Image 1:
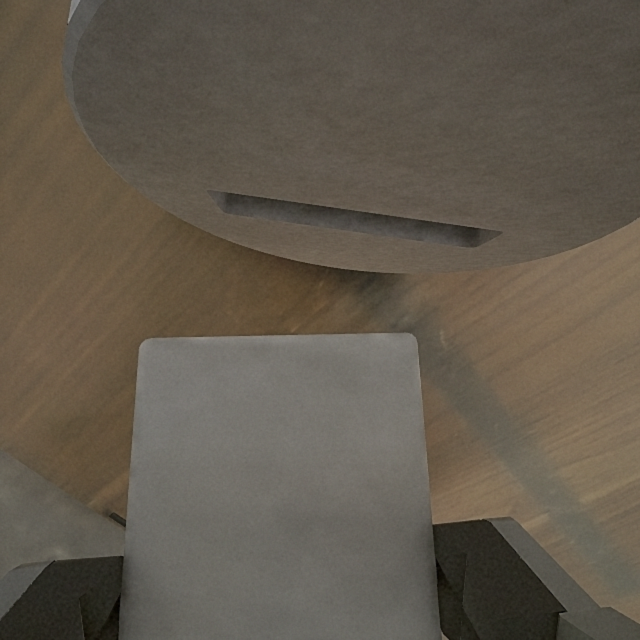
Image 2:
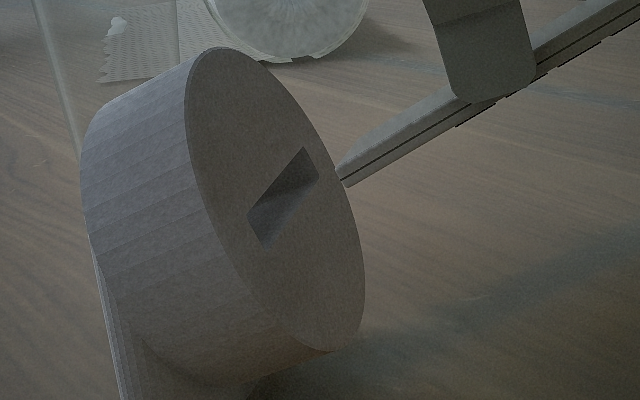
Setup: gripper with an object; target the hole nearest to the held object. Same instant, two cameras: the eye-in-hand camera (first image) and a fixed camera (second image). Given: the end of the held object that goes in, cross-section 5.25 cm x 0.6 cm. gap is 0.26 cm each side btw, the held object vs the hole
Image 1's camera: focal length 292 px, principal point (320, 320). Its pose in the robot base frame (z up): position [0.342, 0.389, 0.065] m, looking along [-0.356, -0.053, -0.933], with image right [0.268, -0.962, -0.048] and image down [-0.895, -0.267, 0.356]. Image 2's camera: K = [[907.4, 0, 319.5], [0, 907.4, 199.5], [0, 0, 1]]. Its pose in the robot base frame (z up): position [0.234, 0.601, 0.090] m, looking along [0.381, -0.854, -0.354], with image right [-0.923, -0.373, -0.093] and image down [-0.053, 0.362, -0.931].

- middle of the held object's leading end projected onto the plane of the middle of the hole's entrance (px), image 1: (305, 209)
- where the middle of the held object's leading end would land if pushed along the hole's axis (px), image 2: (271, 197)
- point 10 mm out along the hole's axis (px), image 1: (345, 268)
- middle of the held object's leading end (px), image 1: (287, 332)
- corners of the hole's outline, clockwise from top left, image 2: (303, 145), (320, 176), (266, 253), (245, 215)
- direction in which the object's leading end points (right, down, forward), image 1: [-0.01, -0.99, 0.12]

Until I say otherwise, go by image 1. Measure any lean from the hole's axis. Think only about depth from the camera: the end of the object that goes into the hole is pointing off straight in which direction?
Away from the camera
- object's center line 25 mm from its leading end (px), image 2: (432, 114)
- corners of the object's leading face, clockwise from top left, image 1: (143, 330), (417, 331), (405, 333), (157, 333)

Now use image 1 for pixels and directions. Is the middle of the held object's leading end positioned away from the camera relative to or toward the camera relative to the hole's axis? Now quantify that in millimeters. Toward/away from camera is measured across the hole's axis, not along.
3 mm toward

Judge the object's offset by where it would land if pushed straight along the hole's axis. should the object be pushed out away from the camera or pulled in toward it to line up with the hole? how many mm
pushed out away from the camera, 3 mm
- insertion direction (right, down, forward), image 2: [-0.85, 0.37, 0.38]
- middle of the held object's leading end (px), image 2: (349, 163)
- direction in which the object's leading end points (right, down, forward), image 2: [-0.84, 0.48, 0.26]

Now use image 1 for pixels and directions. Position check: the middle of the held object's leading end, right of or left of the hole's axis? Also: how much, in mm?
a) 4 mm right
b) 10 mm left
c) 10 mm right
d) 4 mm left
b

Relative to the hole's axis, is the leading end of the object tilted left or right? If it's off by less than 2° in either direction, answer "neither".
left

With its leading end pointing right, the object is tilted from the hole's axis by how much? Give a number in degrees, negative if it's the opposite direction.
-8
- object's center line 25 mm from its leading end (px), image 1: (286, 467)
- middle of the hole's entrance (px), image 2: (286, 194)

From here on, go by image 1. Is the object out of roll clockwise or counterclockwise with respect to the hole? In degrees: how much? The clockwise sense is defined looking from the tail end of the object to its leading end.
6° clockwise

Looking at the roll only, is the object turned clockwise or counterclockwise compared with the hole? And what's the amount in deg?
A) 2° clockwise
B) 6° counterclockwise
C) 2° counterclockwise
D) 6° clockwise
D
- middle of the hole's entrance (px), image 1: (352, 221)
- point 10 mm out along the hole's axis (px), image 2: (316, 181)
